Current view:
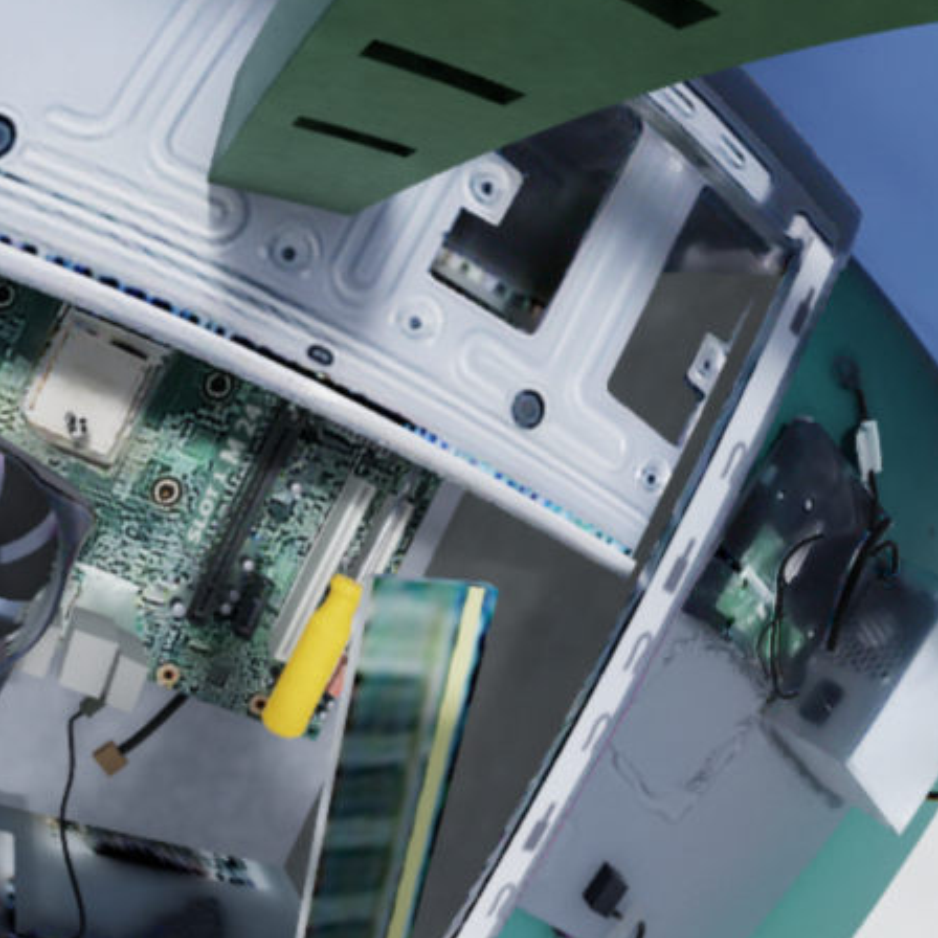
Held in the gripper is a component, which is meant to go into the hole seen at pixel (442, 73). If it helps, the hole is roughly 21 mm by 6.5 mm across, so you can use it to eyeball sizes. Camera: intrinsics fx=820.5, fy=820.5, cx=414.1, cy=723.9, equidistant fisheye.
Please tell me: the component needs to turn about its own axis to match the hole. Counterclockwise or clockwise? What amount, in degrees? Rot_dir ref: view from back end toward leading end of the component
4° counterclockwise
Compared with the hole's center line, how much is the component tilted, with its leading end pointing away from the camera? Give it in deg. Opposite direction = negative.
0
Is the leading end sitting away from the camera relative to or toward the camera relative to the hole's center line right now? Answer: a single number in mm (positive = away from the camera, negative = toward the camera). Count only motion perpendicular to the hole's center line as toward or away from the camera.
-8.2
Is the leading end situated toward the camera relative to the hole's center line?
Yes
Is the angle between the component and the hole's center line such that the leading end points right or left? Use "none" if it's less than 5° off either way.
none
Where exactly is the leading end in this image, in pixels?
(434, 579)
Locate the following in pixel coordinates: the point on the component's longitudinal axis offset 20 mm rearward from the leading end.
(401, 731)
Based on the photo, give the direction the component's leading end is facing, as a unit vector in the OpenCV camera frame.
[0.20, -0.91, -0.36]
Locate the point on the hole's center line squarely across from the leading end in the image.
(329, 544)
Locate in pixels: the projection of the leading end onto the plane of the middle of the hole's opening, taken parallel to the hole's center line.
(559, 75)
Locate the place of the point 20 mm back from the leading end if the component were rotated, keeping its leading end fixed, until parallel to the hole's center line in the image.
(397, 730)
